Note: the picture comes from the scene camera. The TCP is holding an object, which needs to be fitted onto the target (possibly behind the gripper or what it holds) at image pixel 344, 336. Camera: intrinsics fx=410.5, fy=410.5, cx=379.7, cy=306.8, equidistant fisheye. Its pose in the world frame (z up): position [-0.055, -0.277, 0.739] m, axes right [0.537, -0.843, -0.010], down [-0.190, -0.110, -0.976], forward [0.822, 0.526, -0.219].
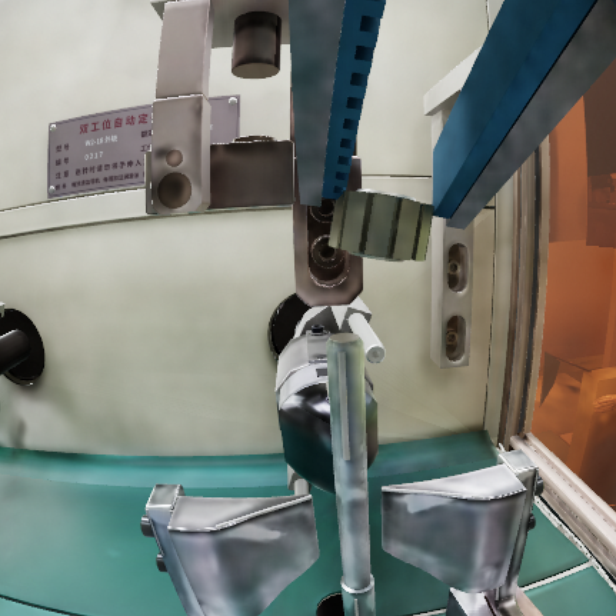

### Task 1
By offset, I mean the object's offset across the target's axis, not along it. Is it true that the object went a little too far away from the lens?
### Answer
No
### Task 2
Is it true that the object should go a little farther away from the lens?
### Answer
Yes
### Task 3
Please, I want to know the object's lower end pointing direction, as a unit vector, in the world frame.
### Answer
[-0.11, 0.14, -0.99]
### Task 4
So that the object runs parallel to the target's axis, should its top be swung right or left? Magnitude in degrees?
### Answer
Left, 10°
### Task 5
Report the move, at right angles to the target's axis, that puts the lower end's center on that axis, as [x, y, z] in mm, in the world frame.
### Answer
[-0.3, 7.2, 0.0]
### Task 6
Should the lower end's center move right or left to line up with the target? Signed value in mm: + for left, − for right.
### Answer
6.1
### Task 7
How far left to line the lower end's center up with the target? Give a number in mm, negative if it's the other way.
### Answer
6.1
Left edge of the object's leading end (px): (327,249)
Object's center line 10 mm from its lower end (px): (384,201)
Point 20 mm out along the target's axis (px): (342,233)
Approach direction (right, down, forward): [0.01, 0.98, 0.22]
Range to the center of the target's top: 8.0 cm
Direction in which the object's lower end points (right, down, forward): [-0.16, 0.97, 0.20]
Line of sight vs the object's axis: 85°
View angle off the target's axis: 73°
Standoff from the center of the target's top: 15.8 mm
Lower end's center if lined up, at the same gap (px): (342,255)
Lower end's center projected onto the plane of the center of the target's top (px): (376,342)
